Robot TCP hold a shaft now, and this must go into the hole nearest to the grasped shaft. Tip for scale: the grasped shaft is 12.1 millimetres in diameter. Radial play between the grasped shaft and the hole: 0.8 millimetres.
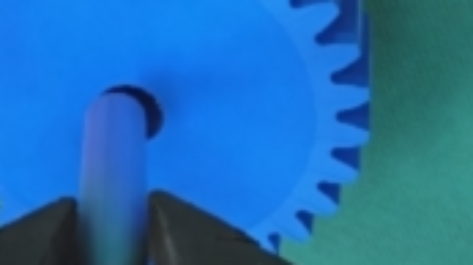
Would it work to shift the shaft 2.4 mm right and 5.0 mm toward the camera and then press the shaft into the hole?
Not yet. That move goes the wrong way. Swing the shaft's tail end 10° left and 6° away from the camera, pivoting on its leading end. Shift the shaft 2.4 mm right and 5.0 mm away from the camera. Then push it straight in.
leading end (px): [115, 117]
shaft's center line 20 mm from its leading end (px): [113, 175]
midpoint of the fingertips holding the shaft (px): [112, 222]
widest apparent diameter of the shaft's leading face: 60 px
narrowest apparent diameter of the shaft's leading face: 51 px
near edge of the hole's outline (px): [138, 89]
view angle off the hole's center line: 36°
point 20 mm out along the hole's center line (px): [109, 171]
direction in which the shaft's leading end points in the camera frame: [0.06, -0.53, 0.84]
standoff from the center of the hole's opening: 9.3 mm
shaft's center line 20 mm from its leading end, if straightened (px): [93, 177]
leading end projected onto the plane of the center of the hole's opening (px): [124, 92]
